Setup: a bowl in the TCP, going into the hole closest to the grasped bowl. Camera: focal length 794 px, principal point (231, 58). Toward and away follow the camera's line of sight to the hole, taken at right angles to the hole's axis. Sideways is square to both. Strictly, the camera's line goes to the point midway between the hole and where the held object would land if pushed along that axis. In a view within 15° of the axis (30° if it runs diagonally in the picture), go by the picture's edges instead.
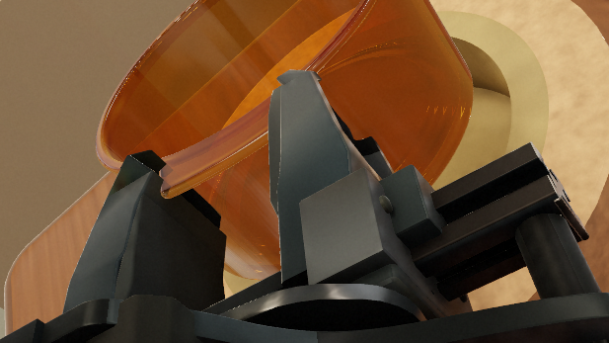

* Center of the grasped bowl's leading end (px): (330, 151)
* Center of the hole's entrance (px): (362, 153)
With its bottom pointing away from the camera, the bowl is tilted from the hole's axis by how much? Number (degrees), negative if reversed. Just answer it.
-7.4
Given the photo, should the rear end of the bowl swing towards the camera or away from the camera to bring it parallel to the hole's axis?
Towards
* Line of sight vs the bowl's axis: 59.6°
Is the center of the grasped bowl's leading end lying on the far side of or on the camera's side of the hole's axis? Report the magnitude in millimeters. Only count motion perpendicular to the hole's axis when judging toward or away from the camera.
Camera's side, 9 mm
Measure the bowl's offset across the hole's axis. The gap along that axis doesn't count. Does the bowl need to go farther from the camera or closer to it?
Farther from the camera, by 9 mm.
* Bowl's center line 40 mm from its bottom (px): (234, 34)
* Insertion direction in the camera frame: [0.61, 0.63, 0.47]
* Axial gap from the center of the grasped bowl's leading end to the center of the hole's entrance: 14 mm
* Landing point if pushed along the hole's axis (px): (362, 183)
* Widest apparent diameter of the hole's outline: 316 px
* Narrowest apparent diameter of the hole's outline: 206 px
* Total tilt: 8.2°
